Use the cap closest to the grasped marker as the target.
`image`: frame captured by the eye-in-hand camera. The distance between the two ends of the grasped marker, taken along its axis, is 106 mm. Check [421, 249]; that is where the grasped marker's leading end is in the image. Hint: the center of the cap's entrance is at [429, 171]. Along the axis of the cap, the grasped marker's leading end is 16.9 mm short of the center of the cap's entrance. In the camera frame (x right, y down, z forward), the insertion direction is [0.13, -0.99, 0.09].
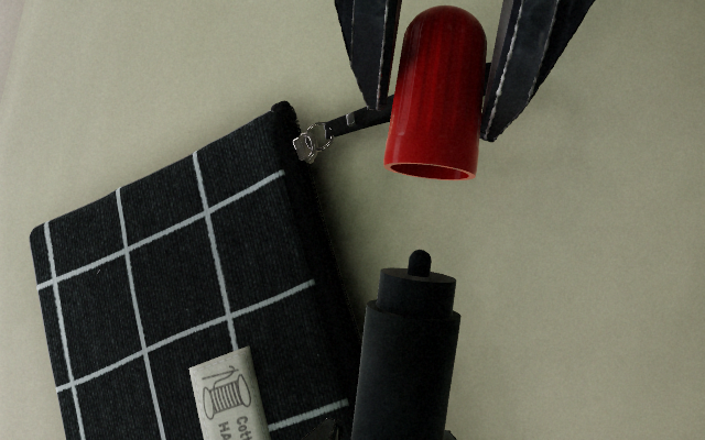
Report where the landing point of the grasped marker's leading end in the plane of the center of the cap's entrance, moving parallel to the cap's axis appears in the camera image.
[431, 166]
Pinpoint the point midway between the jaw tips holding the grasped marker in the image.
[397, 427]
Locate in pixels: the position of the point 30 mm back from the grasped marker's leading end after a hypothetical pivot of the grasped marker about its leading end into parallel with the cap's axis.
[403, 401]
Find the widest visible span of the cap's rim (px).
79 px
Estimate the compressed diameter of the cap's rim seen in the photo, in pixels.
13 px
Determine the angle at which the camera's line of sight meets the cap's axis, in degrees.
81°
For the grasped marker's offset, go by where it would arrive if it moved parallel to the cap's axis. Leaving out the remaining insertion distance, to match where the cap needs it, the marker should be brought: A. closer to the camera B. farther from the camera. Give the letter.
B
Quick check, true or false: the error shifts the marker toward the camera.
True
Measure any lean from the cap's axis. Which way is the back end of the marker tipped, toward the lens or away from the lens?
Away from the lens
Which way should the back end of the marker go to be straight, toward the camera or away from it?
Toward the camera, by 10°.
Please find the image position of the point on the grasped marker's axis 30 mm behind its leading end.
[402, 395]
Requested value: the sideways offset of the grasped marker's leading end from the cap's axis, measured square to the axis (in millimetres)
7 mm
